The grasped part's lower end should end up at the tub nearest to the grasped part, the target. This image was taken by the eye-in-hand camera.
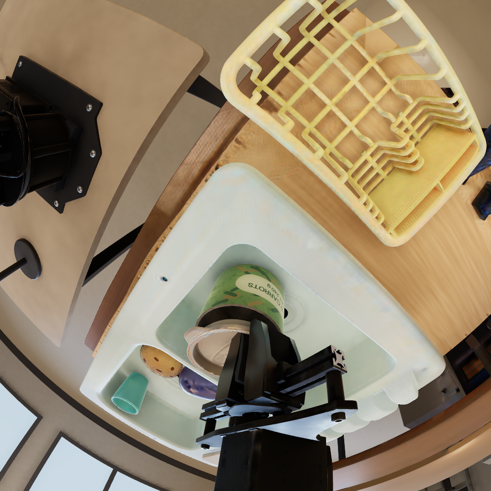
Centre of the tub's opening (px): (237, 339)
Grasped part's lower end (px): (235, 346)
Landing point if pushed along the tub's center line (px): (237, 339)
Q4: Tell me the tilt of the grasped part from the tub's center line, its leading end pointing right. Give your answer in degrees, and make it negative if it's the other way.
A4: -6
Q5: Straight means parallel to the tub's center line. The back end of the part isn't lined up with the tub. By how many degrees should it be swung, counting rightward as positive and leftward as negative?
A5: -6°
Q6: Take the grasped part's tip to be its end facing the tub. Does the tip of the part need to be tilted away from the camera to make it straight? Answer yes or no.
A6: yes
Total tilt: 9 degrees
